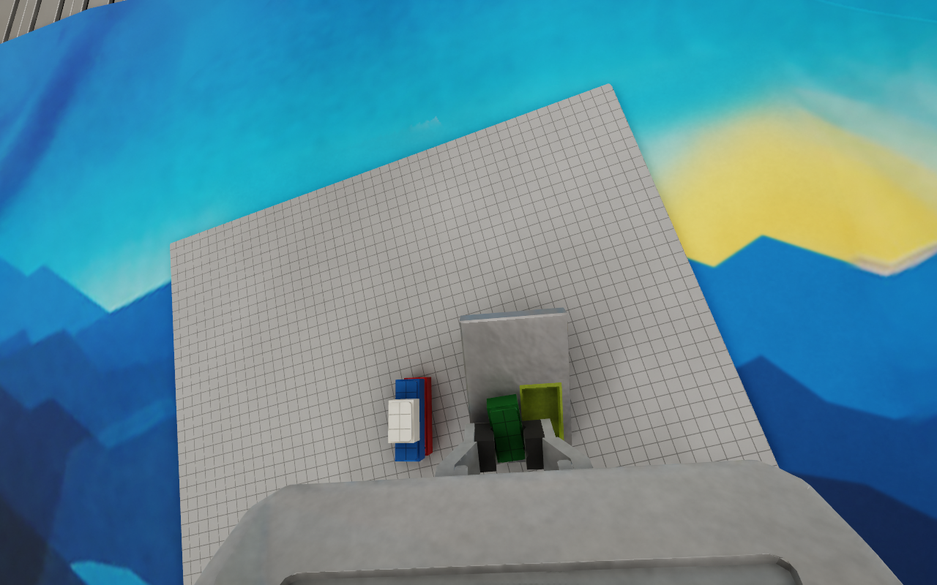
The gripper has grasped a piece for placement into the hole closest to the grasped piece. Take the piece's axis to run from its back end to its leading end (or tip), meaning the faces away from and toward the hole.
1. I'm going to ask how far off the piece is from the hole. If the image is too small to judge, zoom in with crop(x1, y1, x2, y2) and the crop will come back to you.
crop(390, 300, 580, 490)
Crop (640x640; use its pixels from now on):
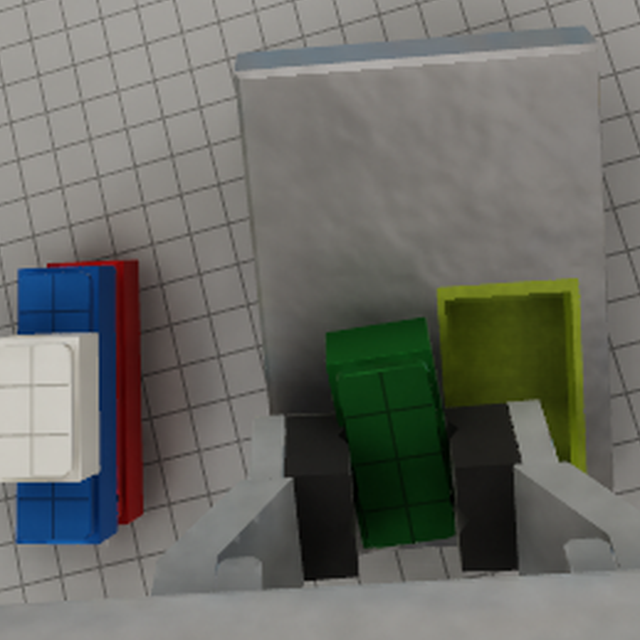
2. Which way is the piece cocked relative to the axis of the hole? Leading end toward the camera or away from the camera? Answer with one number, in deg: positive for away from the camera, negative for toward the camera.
0
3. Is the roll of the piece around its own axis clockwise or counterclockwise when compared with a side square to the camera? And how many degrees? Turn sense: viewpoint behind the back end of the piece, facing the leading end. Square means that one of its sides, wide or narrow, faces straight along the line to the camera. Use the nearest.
counterclockwise, 4°
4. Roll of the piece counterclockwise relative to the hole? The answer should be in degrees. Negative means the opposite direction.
6
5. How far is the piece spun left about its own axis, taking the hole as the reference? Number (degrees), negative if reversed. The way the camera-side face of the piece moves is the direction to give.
6
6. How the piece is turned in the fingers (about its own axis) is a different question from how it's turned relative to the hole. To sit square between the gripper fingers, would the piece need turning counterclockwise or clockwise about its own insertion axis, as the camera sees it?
Clockwise
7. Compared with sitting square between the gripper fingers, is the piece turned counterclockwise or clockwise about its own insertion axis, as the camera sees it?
Counterclockwise
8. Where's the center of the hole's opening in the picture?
(513, 397)
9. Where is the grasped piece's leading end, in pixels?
(392, 415)
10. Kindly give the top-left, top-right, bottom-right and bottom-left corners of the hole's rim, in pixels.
(445, 299), (571, 291), (580, 492), (458, 499)
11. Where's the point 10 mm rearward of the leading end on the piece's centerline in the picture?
(396, 452)
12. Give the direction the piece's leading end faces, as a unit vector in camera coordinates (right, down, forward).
[0.04, -0.22, 0.97]
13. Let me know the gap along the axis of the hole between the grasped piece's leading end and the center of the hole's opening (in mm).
1.5 mm
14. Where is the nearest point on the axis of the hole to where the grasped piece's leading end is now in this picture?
(515, 402)
